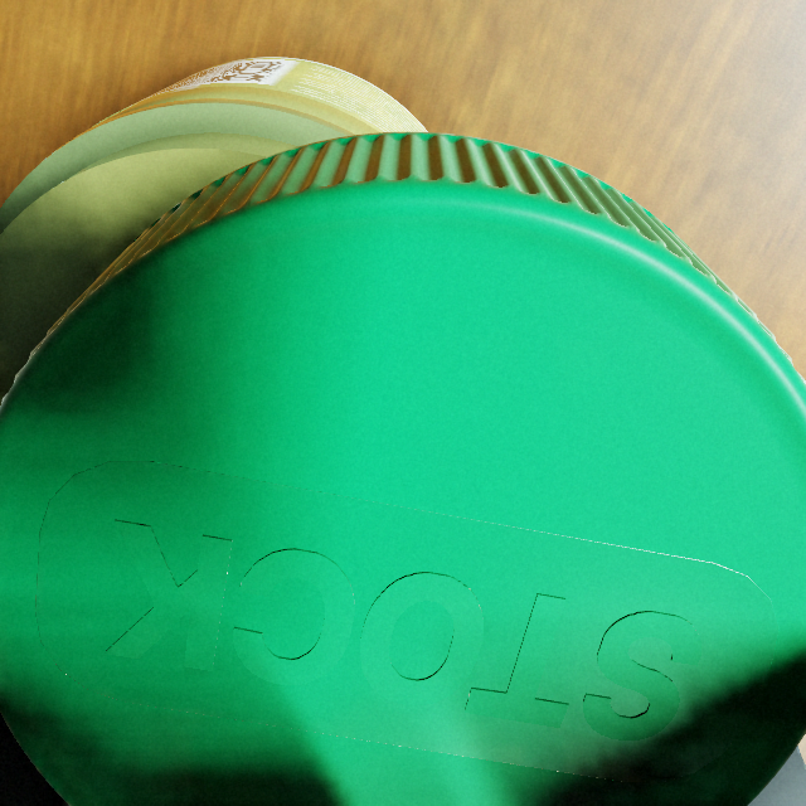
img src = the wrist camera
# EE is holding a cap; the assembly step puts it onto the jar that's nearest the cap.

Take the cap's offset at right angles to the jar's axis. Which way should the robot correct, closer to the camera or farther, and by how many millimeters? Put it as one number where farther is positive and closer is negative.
+5 mm
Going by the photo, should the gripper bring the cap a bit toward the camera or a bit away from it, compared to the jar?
A bit away from the camera, 5 mm.
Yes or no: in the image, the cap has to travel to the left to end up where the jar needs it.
Yes
